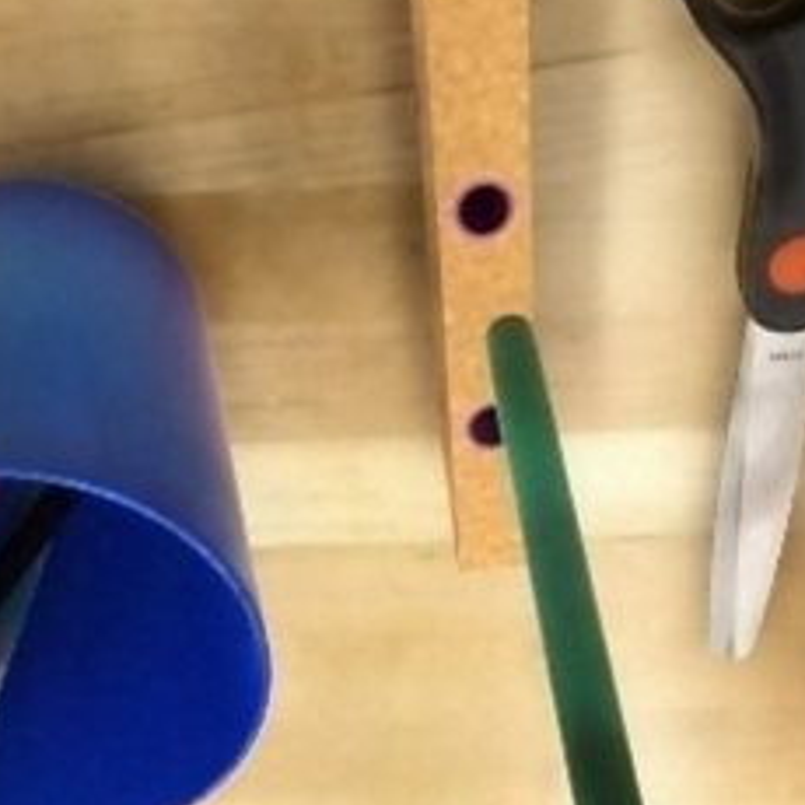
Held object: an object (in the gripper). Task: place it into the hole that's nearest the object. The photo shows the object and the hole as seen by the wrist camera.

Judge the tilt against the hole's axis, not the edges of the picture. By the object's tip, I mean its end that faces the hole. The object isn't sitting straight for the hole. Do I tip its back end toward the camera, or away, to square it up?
Away
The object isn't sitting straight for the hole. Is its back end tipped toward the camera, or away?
Toward
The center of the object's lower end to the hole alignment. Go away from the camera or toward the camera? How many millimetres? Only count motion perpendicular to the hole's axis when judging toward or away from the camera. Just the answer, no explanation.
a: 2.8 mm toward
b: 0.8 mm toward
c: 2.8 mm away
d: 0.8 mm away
c
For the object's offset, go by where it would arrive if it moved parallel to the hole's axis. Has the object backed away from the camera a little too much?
No
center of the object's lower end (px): (508, 332)
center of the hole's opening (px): (484, 210)
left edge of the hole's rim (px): (458, 217)
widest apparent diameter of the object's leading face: 52 px
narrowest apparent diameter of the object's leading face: 45 px
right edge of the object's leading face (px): (533, 325)
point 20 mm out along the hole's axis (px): (497, 282)
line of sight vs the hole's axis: 30°
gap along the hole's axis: 37.1 mm
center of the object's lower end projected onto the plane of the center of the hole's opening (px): (482, 193)
